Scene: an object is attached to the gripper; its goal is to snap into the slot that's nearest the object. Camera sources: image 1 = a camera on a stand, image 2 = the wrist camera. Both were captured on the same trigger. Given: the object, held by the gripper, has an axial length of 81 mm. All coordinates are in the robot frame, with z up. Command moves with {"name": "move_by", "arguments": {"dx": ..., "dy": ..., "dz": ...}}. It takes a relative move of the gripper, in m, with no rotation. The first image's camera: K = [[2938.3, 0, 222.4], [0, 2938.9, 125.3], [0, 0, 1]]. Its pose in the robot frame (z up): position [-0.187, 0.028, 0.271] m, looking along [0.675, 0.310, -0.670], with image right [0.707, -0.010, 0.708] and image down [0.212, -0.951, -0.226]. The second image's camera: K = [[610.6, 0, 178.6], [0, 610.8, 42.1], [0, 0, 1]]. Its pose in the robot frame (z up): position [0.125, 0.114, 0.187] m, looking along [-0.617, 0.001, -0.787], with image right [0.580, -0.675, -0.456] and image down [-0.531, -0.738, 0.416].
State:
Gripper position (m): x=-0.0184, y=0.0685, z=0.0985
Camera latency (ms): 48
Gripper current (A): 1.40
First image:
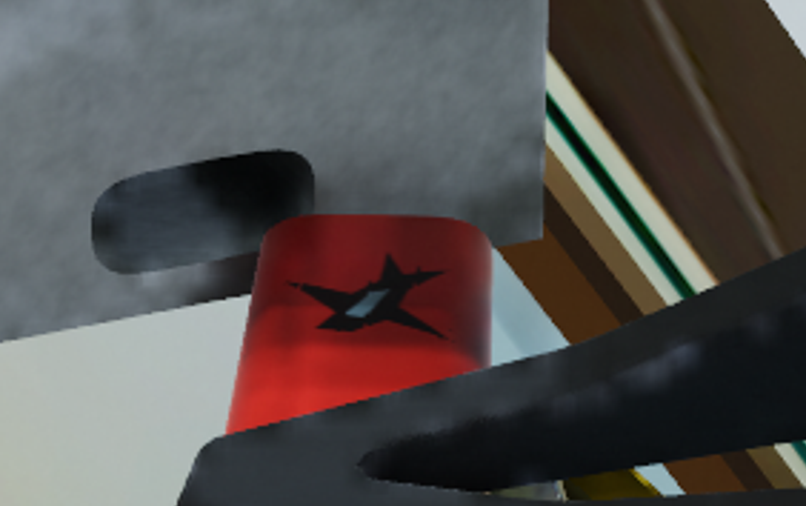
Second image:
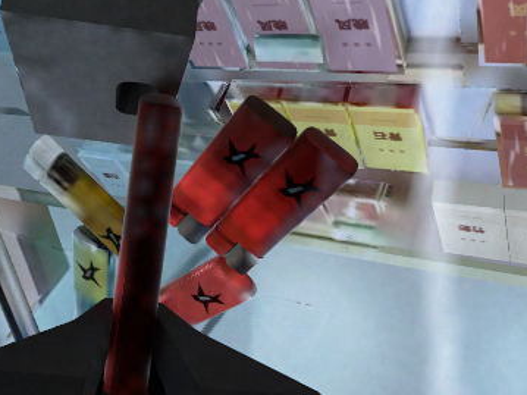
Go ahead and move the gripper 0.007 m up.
{"name": "move_by", "arguments": {"dx": 0.0000, "dy": 0.0000, "dz": 0.0070}}
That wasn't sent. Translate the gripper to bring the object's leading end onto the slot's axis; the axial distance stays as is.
{"name": "move_by", "arguments": {"dx": -0.0168, "dy": 0.0003, "dz": -0.0051}}
